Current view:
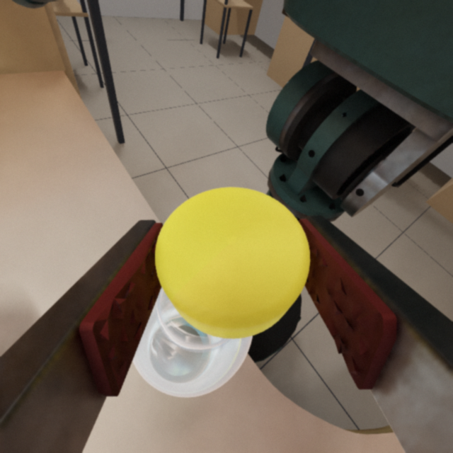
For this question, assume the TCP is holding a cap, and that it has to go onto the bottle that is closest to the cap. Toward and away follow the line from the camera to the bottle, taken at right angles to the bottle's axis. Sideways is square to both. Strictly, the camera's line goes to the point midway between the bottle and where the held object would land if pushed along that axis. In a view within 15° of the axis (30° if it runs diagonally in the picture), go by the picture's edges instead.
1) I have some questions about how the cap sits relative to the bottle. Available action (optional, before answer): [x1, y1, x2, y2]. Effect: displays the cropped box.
[80, 120, 340, 380]
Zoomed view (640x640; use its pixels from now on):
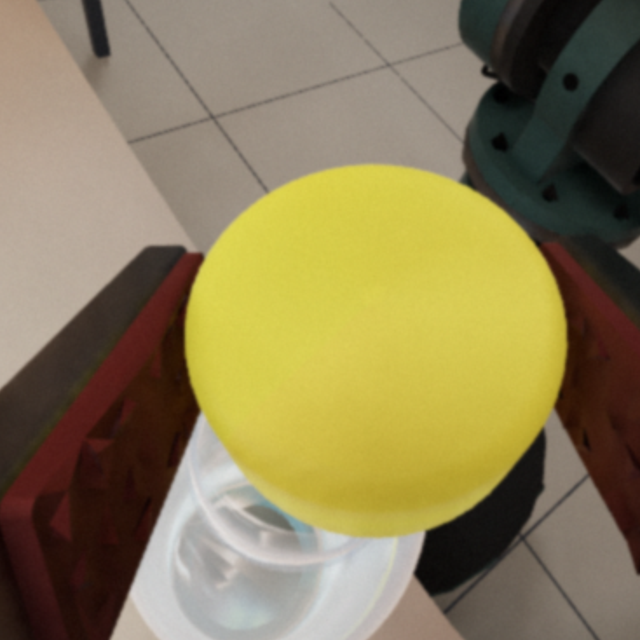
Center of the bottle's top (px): (314, 414)
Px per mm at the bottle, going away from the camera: 6.6
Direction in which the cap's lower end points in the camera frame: [0.00, 0.54, 0.84]
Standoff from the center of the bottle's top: 16.8 mm
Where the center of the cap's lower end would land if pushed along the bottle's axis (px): (348, 406)

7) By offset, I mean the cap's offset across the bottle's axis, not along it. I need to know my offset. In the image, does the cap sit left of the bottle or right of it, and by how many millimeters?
Right of it, 4.0 mm

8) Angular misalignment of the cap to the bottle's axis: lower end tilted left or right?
Right

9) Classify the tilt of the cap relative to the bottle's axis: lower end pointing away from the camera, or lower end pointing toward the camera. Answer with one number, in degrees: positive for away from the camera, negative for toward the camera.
6

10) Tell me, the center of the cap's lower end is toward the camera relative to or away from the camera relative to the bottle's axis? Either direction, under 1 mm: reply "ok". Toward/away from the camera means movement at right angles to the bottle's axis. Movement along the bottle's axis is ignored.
Away

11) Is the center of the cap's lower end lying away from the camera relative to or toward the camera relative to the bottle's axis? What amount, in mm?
Away, 3.6 mm
